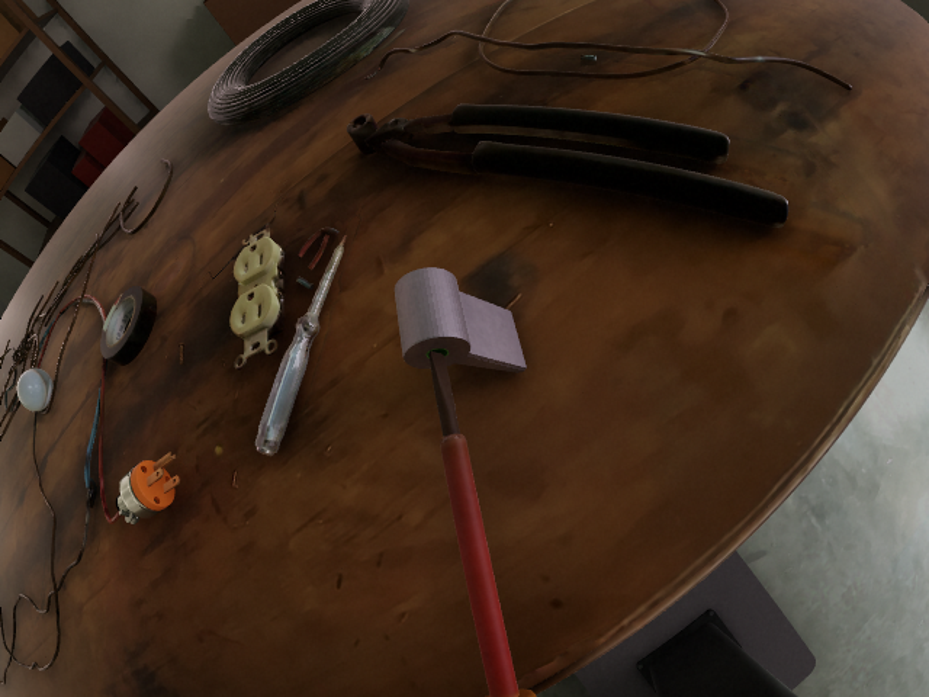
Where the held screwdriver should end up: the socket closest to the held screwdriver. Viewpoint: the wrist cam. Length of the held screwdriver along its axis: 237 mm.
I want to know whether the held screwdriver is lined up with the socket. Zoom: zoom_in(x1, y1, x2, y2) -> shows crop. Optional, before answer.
zoom_in(340, 270, 490, 420)
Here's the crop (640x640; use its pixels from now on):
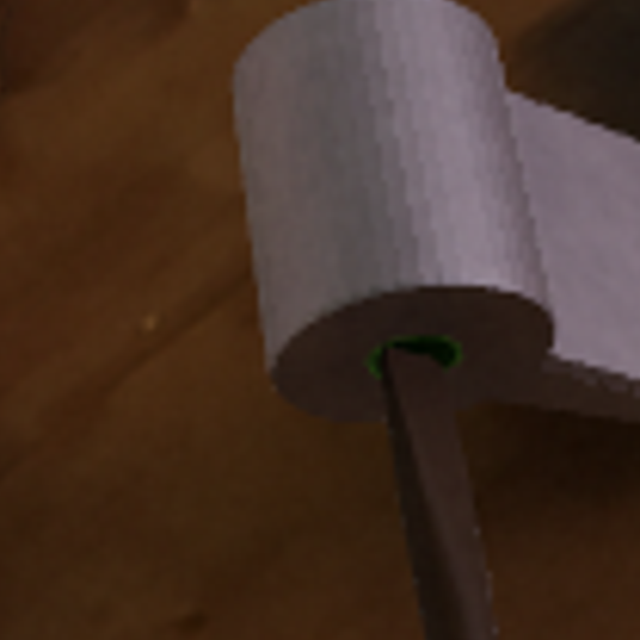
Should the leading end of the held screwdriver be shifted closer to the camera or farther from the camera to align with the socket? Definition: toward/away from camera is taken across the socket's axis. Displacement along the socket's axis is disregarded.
Farther
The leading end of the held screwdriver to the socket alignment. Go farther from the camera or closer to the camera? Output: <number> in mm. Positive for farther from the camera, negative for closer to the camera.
3
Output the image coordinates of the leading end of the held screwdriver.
(409, 355)
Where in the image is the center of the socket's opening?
(414, 358)
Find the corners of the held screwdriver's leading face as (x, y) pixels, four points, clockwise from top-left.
(376, 352), (385, 345), (441, 358), (433, 365)
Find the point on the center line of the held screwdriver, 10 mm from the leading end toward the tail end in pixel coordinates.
(429, 465)
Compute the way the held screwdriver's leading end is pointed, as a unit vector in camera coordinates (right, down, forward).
[-0.19, -0.87, 0.45]
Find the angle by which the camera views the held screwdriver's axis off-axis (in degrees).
63
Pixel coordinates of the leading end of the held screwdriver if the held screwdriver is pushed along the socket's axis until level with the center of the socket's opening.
(407, 343)
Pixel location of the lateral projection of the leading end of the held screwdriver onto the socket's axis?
(416, 370)
